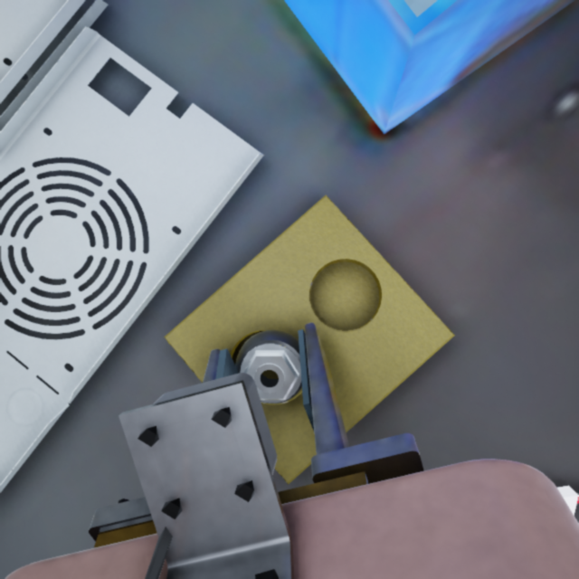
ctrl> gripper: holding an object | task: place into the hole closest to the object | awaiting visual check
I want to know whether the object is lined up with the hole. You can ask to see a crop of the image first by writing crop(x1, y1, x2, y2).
crop(190, 270, 380, 460)
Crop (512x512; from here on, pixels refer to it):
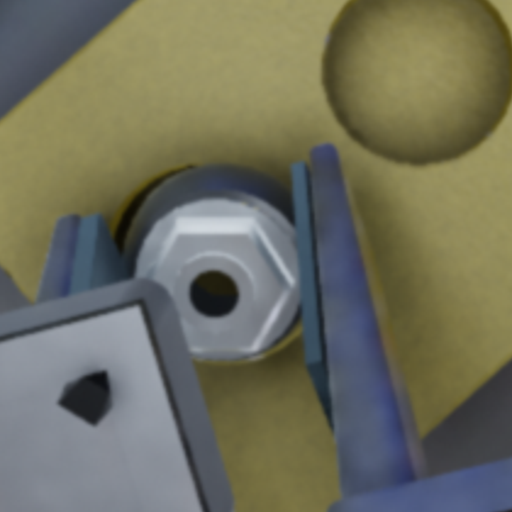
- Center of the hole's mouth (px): (199, 262)
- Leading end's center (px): (225, 259)
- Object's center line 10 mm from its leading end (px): (218, 281)
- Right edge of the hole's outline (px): (297, 262)
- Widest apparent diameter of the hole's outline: 197 px
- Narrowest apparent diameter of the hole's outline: 193 px
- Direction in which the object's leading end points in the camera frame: [0.08, -0.18, 0.98]
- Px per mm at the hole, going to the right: 6.4
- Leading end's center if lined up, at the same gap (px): (192, 265)
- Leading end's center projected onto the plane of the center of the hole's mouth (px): (230, 255)
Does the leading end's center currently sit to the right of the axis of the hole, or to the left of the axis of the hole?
Right
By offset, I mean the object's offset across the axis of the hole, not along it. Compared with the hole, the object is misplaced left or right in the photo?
Right
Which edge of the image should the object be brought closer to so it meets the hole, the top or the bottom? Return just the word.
bottom
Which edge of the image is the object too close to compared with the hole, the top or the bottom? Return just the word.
top
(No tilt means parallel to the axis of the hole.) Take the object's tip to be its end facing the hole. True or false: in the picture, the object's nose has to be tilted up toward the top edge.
False
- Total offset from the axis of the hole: 5.0 mm
